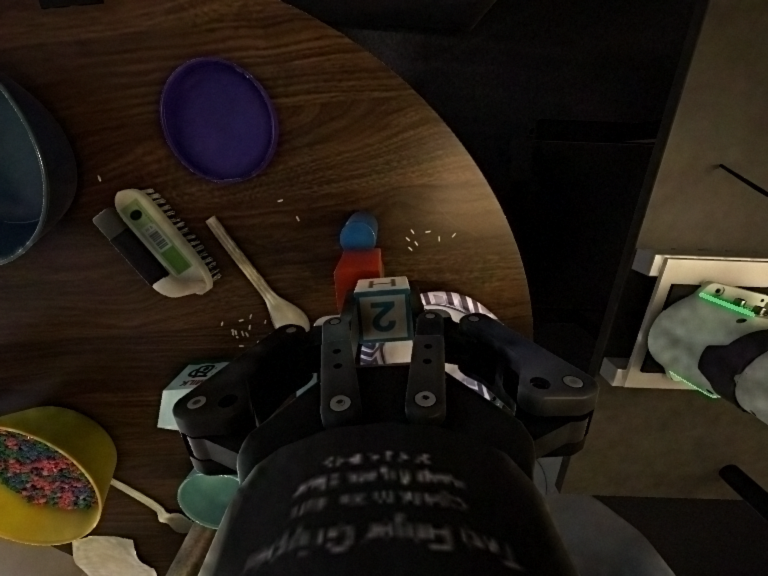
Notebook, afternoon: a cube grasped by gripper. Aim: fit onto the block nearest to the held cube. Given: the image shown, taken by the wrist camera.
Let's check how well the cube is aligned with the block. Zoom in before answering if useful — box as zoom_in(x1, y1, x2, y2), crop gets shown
zoom_in(300, 220, 480, 400)
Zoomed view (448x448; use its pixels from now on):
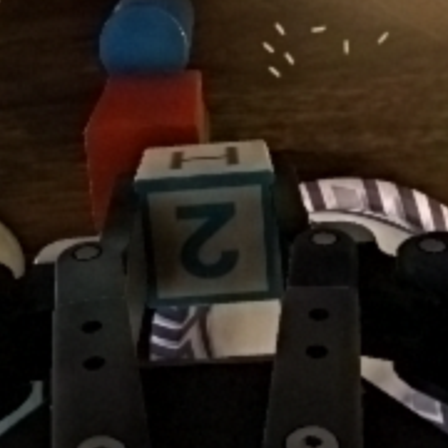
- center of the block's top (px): (144, 180)
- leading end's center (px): (209, 201)
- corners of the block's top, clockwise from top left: (82, 129), (197, 123), (204, 229), (94, 234)
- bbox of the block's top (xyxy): [82, 123, 204, 234]
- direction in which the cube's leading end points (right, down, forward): [0.00, -0.26, 0.97]
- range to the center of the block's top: 22.1 cm
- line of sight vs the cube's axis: 17°
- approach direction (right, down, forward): [0.00, -0.35, 0.94]
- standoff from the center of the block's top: 9.1 mm
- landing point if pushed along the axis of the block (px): (209, 188)

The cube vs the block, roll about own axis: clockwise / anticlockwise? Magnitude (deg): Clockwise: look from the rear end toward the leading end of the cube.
2° anticlockwise

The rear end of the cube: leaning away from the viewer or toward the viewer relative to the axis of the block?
toward

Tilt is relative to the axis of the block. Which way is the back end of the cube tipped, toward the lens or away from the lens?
Toward the lens

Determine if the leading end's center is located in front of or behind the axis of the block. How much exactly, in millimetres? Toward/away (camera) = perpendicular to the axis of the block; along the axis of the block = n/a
0.1 mm behind

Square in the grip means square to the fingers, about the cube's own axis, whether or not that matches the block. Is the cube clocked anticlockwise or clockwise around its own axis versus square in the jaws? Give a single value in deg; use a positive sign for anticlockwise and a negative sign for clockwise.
1
